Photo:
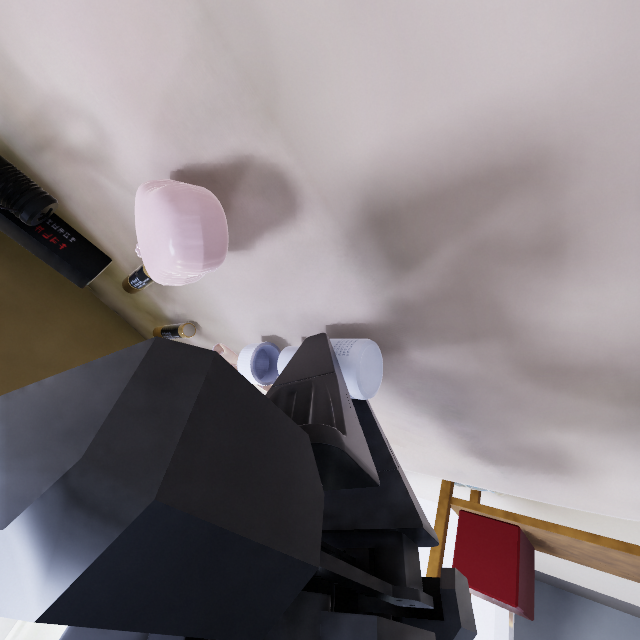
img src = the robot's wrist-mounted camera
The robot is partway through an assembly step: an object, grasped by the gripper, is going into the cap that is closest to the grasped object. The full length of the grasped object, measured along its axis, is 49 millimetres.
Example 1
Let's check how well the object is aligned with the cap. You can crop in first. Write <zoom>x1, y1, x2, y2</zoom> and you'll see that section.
<zoom>200, 280, 390, 470</zoom>
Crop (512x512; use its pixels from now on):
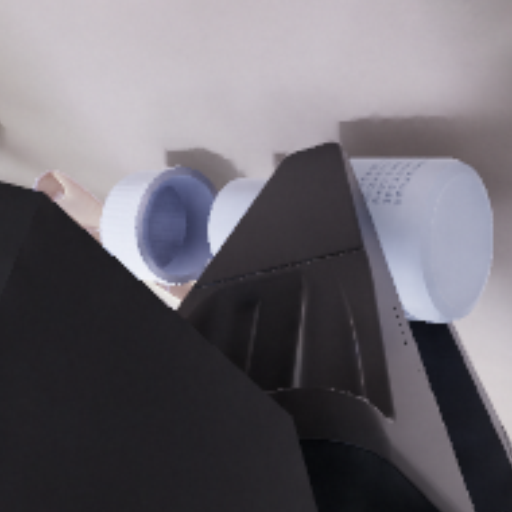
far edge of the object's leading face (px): [272, 226]
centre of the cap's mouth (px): [182, 225]
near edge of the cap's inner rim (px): [142, 224]
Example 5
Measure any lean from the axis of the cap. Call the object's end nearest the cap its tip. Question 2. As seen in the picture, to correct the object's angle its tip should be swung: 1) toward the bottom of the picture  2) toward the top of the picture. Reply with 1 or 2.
1
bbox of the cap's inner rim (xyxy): [142, 175, 219, 275]
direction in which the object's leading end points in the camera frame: [-0.80, 0.03, 0.59]
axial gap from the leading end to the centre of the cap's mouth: 17.8 mm
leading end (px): [242, 226]
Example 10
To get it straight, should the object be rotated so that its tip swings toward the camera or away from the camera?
Away from the camera
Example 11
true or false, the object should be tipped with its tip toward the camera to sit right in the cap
false
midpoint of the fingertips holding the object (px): [364, 208]
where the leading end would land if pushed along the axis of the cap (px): [182, 224]
